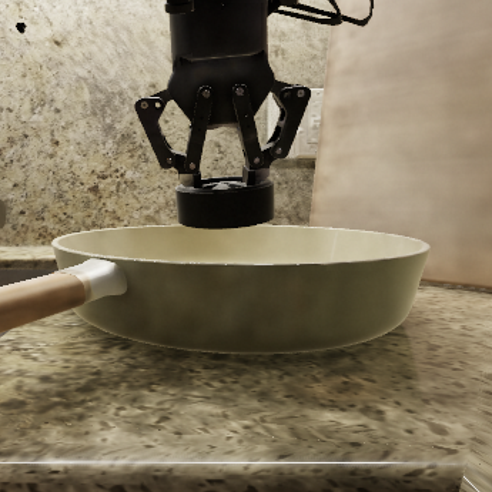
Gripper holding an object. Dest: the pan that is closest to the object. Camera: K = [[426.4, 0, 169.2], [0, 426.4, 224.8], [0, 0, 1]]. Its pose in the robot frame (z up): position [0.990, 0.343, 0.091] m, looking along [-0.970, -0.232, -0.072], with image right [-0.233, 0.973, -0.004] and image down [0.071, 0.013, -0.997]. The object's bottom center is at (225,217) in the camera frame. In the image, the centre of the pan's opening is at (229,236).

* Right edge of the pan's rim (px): (407,238)
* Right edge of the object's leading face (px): (274,214)
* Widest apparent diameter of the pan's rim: 366 px
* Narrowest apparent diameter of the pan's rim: 38 px
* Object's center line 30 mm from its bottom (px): (223,183)
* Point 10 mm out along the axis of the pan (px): (229,224)
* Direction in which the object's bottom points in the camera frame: [0.08, 0.97, 0.23]
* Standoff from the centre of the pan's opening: 15 mm
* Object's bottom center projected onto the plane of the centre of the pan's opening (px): (225,234)

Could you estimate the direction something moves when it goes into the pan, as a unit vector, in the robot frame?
[0.00, 0.00, -1.00]

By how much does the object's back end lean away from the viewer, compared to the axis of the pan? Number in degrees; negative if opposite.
-10

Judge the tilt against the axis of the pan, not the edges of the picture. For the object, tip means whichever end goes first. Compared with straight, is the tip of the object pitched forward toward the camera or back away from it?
The tip is pitched back away from the camera.

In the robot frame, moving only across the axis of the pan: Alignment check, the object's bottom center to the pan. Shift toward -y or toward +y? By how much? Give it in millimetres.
+y, 5 mm

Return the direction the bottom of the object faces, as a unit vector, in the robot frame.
[-0.17, 0.04, -0.98]
